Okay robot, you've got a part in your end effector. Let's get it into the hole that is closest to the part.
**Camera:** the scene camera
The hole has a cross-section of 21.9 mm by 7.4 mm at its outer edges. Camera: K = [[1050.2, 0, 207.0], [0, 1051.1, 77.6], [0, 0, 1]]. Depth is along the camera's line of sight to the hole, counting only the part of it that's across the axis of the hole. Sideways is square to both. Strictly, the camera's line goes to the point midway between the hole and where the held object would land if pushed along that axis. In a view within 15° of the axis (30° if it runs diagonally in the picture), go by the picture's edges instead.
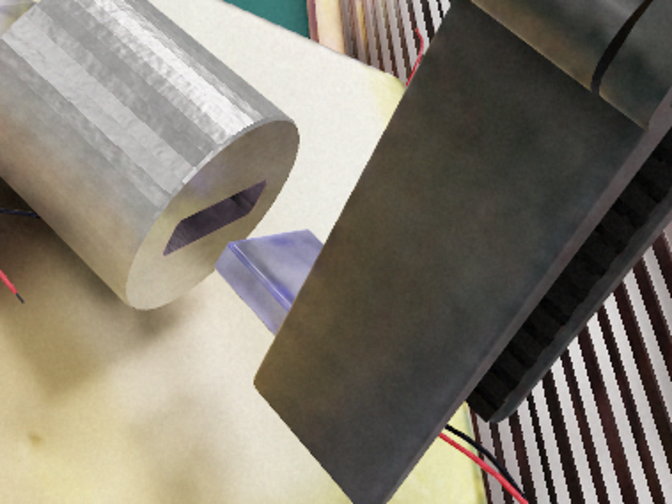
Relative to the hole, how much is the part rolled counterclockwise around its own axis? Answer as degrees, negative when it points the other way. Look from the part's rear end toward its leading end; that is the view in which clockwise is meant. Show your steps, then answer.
Across its leading end, its midline runs from (251, 258) to (269, 231)
Matched to the hole, that would run from (253, 258) to (267, 231)
So it's rolled about 11° clockwise
So: -11

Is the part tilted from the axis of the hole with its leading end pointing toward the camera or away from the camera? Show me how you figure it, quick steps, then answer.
If it were straight, the part would be seen about 73° from end-on
It's seen about 68° from end-on
Its rear end leans 73 - 68 = 5° toward the camera, so its leading end points away from the camera
So: away

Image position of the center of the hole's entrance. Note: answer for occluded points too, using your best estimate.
(216, 216)

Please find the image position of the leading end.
(260, 245)

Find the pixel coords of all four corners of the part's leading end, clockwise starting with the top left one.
(227, 238), (308, 224), (290, 251), (208, 267)

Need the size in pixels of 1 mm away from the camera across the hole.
2.2

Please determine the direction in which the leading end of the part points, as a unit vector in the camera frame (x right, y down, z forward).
[-0.61, -0.60, 0.51]

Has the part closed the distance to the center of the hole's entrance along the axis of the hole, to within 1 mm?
no

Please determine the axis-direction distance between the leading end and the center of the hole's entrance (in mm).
8.2

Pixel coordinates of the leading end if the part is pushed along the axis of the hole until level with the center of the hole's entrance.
(220, 209)
